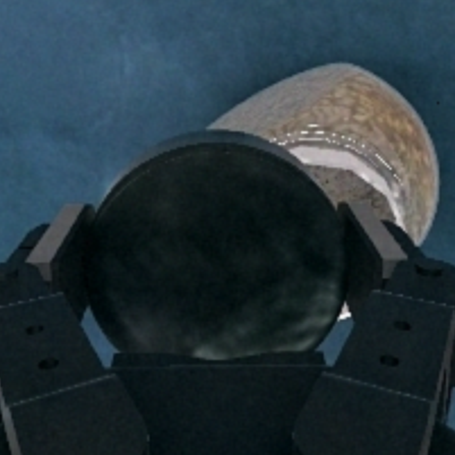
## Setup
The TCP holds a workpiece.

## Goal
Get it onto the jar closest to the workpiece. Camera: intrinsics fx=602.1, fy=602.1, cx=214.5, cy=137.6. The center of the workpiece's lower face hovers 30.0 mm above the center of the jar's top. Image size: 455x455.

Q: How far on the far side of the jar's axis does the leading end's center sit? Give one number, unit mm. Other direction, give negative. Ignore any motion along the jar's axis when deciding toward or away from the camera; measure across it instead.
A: -13.7

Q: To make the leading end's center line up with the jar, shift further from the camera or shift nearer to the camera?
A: further

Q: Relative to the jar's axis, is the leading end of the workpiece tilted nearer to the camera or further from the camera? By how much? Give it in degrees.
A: 4 deg further

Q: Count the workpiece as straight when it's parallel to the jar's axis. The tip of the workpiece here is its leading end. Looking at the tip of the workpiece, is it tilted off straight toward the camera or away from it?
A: Away

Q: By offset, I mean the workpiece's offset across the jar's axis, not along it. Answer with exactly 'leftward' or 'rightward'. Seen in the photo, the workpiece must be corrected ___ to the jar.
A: rightward

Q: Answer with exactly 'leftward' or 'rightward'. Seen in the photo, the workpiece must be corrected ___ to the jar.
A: rightward

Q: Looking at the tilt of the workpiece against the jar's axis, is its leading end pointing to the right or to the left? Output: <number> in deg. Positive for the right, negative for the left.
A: -6

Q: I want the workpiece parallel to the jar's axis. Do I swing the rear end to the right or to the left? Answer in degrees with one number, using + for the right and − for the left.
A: -6
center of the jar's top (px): (312, 245)
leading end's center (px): (216, 248)
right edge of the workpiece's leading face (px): (338, 247)
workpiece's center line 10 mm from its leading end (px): (216, 265)
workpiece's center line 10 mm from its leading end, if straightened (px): (212, 268)
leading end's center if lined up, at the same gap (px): (320, 299)
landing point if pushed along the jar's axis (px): (225, 202)
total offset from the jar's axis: 30.2 mm
